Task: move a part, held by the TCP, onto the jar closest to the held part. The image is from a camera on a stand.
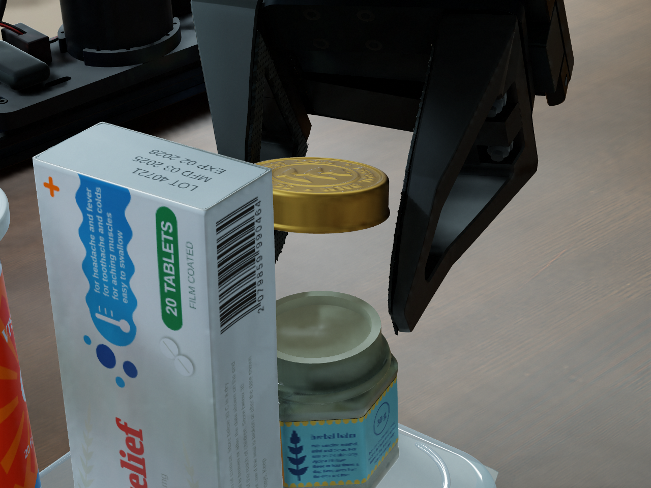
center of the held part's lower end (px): [312, 212]
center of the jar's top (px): [316, 325]
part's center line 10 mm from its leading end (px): [313, 175]
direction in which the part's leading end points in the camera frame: [-0.03, 0.95, 0.30]
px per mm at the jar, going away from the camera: 2.0
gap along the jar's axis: 35.6 mm
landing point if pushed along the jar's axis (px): [319, 325]

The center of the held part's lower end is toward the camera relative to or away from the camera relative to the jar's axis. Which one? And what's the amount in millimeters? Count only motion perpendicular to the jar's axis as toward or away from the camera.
away, 0.2 mm

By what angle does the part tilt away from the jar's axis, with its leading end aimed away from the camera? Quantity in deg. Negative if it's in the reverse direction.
-14

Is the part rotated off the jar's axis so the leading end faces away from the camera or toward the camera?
toward

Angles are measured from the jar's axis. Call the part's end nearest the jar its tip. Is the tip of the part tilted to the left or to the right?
The tip is tilted to the left.

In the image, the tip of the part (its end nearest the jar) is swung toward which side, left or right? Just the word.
left

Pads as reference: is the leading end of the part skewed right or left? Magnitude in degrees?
right, 1 deg
